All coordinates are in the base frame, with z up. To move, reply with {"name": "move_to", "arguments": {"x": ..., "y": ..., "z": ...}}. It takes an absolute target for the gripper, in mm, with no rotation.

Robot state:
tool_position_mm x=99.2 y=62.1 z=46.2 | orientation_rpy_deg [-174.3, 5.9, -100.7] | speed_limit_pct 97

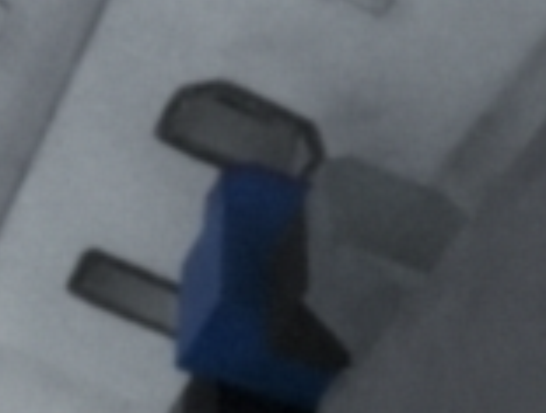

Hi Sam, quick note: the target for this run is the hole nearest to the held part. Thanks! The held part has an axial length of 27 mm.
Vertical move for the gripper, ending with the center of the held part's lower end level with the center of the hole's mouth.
{"name": "move_to", "arguments": {"x": 99.2, "y": 62.1, "z": 29.6}}
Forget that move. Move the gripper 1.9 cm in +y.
{"name": "move_to", "arguments": {"x": 99.2, "y": 81.1, "z": 46.2}}
